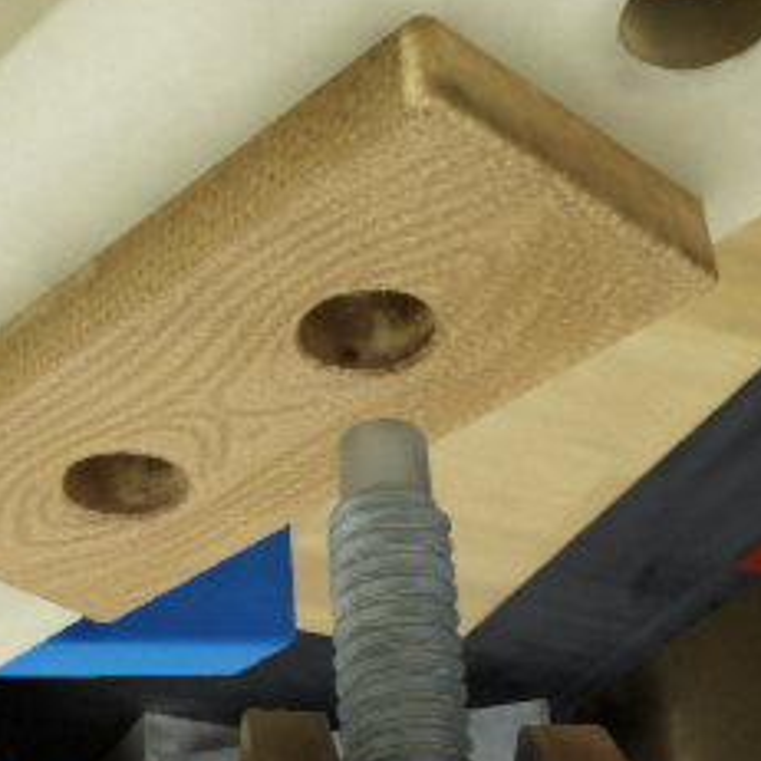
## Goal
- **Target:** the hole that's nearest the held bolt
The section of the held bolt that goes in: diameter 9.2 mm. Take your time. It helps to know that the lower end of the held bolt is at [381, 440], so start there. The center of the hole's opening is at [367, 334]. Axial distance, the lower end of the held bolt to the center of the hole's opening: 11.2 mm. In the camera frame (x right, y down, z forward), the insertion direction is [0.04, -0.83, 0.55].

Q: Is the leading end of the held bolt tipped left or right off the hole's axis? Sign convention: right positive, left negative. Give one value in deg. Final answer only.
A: 0

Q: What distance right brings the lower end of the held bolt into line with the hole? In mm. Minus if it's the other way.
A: 0

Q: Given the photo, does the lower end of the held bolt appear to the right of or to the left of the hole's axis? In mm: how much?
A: 0 mm

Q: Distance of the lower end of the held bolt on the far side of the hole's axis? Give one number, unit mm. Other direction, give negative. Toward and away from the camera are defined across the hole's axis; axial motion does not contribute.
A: 2

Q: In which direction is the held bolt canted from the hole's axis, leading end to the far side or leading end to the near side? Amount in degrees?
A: 0°
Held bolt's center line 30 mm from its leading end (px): [404, 731]
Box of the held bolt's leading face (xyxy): [336, 415, 426, 464]
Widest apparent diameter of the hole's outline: 139 px
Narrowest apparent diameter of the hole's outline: 80 px
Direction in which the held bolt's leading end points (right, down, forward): [0.04, -0.83, 0.55]
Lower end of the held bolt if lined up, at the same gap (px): [375, 430]
